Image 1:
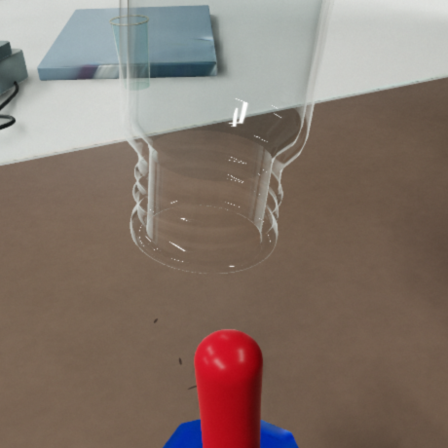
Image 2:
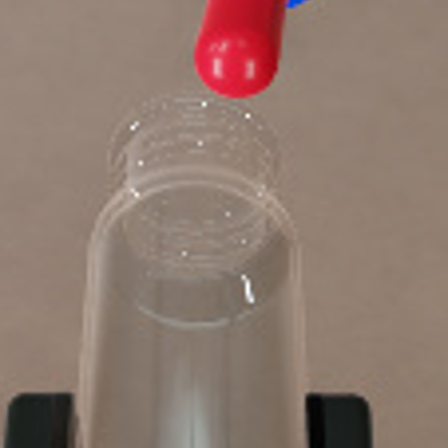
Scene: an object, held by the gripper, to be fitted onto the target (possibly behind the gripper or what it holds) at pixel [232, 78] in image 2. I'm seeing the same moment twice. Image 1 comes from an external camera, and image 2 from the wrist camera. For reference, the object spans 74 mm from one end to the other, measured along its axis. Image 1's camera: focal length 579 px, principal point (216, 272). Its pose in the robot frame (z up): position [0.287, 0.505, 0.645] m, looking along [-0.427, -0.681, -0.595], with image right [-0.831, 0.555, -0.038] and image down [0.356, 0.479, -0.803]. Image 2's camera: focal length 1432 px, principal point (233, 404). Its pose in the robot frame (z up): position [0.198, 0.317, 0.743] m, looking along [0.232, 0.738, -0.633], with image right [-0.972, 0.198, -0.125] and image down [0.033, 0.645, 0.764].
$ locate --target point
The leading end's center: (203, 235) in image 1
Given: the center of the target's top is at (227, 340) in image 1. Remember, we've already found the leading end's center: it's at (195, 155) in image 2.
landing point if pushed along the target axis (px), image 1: (209, 333)
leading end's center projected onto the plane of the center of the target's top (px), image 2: (216, 60)
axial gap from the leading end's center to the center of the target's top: 21.3 mm
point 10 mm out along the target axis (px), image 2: (223, 121)
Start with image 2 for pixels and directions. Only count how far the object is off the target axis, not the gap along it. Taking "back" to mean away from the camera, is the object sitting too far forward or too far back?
too far forward
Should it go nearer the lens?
No
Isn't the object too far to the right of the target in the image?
No
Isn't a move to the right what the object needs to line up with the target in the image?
Yes
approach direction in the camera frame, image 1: [0.04, 0.80, 0.60]
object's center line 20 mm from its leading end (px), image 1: (215, 113)
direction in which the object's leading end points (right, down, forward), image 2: [-0.01, -0.78, 0.62]
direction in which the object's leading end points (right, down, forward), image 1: [-0.09, 0.82, 0.57]
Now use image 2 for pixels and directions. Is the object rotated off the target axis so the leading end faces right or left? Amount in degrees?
8° left
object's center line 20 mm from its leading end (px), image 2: (194, 261)
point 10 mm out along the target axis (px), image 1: (226, 297)
